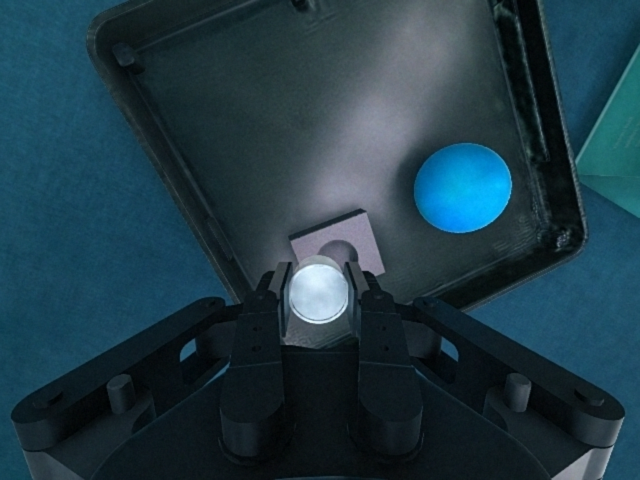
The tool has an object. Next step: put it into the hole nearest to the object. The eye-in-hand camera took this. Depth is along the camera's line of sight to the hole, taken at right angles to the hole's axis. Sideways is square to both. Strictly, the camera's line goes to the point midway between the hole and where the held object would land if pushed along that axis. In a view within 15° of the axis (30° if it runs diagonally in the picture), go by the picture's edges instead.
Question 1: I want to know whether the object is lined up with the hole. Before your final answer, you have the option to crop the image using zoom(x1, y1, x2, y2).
zoom(220, 180, 380, 340)
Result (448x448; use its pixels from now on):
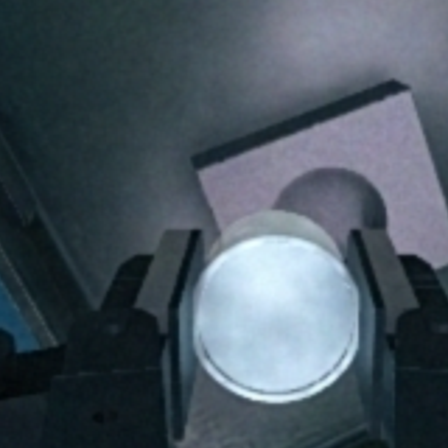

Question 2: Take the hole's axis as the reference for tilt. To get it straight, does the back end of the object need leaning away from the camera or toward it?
Away from the camera

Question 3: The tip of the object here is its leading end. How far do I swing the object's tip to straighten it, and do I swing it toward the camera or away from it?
7°, toward the camera

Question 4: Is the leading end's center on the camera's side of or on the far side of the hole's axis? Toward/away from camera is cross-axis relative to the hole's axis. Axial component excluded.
camera's side

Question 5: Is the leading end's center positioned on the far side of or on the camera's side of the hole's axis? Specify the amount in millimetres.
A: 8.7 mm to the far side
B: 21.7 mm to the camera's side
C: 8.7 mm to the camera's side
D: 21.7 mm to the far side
B
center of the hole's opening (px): (328, 226)
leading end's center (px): (274, 277)
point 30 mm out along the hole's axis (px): (354, 261)
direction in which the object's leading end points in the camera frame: [-0.02, -0.18, 0.98]
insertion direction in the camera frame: [-0.16, -0.22, 0.96]
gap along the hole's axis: 65.3 mm
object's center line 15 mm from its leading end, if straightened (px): (287, 306)
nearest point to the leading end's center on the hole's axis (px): (396, 318)
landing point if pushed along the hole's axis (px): (238, 194)
